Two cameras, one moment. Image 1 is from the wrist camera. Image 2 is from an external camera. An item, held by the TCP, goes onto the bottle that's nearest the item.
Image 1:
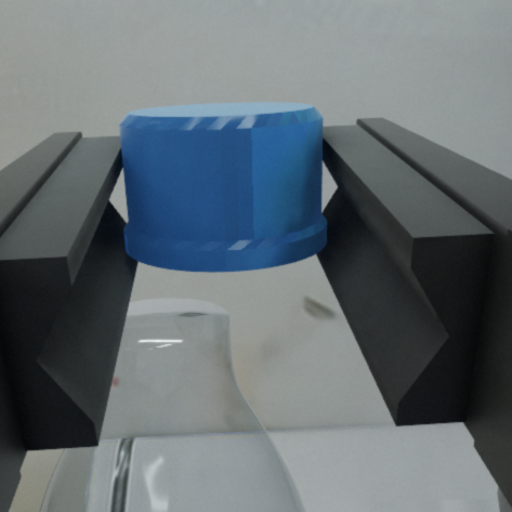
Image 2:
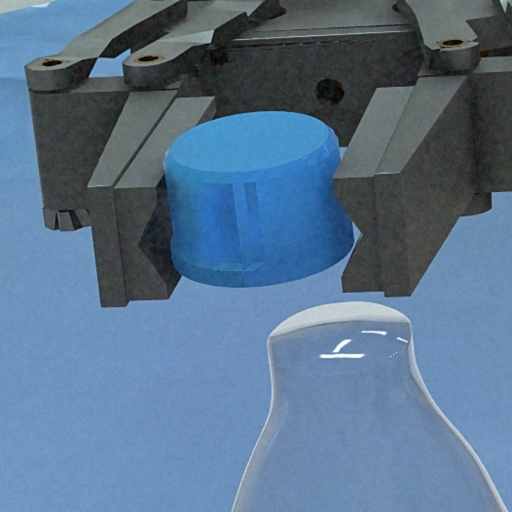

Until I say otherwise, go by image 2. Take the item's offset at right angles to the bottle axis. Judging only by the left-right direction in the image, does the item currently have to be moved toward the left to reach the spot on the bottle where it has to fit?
No
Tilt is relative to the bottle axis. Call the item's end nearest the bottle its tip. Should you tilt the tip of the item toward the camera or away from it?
away
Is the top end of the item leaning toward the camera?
No
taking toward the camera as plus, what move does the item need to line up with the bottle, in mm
+8.4 mm
